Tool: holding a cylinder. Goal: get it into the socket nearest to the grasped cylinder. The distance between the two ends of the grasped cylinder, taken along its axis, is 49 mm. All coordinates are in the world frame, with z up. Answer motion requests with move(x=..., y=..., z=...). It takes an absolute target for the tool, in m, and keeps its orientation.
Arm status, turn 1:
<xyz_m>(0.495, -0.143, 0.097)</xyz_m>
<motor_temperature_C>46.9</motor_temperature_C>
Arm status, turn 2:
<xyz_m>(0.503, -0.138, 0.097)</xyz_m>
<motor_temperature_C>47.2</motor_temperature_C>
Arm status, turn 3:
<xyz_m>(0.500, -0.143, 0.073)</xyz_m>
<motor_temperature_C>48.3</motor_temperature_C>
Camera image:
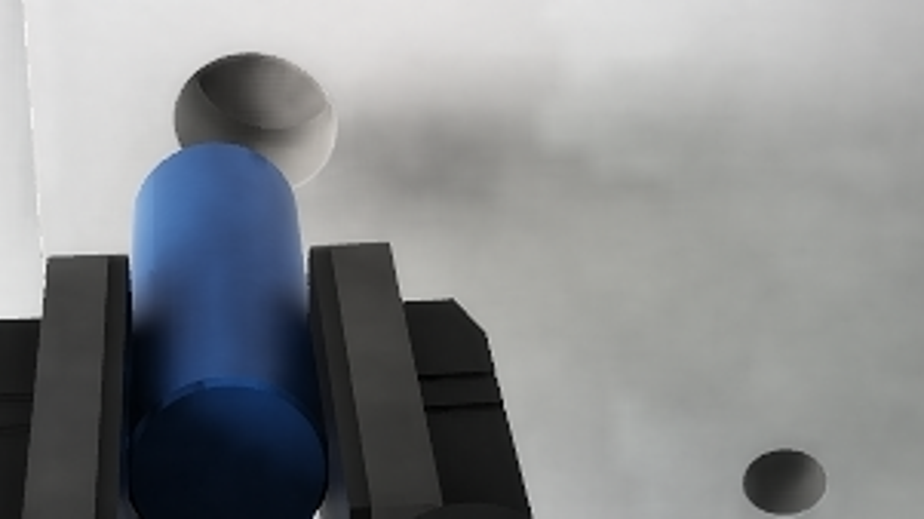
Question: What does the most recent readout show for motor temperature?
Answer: 48.3 C

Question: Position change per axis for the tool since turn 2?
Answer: (-0.003, -0.005, -0.024)

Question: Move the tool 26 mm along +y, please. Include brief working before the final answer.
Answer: Now at (0.500, -0.143, 0.073)
Move by (0.000, 0.026, 0.000)
x: 0.500 + 0.000 = 0.500
y: -0.143 + 0.026 = -0.117
z: 0.073 + 0.000 = 0.073
=> move(x=0.500, y=-0.117, z=0.073)

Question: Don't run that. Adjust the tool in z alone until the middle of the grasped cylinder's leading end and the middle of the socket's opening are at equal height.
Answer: move(x=0.500, y=-0.143, z=0.055)
